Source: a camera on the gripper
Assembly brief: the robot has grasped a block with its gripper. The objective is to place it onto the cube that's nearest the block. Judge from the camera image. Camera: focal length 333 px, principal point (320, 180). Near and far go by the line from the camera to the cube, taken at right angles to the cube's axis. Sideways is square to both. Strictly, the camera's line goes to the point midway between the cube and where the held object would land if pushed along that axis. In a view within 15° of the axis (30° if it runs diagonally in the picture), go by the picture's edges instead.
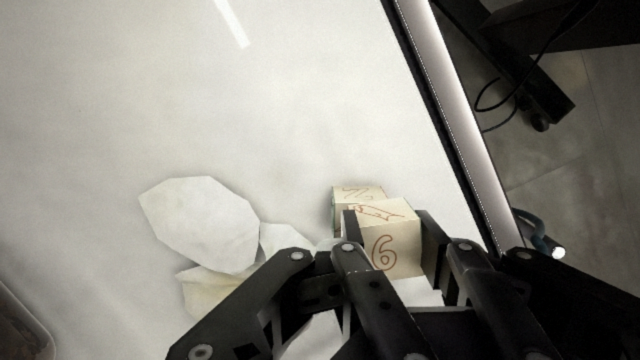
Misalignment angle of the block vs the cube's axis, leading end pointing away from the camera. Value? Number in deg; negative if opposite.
0
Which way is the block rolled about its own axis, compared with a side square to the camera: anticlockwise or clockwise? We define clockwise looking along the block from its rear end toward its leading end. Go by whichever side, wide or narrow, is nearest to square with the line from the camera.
clockwise
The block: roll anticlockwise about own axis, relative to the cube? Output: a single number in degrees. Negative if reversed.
9
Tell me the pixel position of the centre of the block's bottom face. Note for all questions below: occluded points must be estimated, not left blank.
(378, 226)
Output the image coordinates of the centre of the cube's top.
(361, 227)
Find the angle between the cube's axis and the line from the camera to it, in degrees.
26
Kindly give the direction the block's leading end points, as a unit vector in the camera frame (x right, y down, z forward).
[-0.01, -0.28, 0.96]
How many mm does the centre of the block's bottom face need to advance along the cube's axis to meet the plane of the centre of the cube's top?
1.7 mm
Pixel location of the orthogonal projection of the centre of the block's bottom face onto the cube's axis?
(361, 229)
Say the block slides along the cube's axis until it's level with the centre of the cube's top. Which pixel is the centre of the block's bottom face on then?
(377, 224)
